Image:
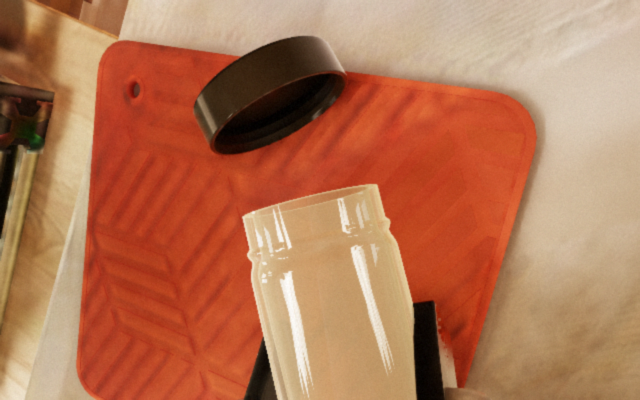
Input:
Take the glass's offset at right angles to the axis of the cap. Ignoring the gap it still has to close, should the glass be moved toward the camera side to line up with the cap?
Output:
Yes
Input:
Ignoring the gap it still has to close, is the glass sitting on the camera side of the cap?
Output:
No
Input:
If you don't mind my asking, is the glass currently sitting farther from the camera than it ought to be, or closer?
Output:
farther
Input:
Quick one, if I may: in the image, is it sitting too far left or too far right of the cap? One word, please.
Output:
left
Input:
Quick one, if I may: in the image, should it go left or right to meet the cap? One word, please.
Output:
right
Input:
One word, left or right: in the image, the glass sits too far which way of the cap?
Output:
left
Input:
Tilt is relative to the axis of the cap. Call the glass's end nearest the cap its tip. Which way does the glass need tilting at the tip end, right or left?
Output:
Left
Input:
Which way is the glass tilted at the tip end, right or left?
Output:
Right
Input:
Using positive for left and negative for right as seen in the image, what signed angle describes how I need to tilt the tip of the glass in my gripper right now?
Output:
15°
